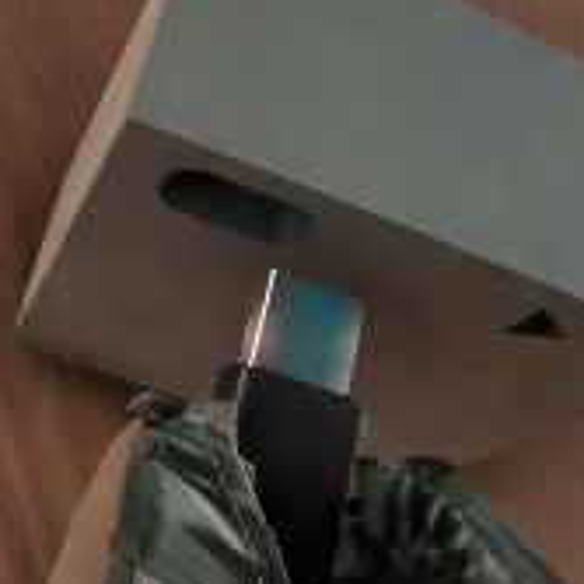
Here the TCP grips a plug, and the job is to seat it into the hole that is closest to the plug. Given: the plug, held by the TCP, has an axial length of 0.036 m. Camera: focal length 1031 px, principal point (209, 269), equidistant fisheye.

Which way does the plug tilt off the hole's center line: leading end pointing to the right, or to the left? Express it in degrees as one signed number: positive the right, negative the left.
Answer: 0
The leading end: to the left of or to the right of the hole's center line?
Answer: Right
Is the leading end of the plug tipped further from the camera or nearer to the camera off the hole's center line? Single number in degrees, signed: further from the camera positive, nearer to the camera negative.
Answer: -2
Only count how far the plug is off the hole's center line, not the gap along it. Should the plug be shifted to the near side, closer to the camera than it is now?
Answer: Yes
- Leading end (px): (313, 288)
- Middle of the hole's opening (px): (239, 210)
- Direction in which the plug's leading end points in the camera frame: [0.24, -0.89, 0.38]
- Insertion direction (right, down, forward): [0.23, -0.88, 0.42]
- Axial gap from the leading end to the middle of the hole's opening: 3 mm
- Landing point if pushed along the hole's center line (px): (322, 248)
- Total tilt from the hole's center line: 2°
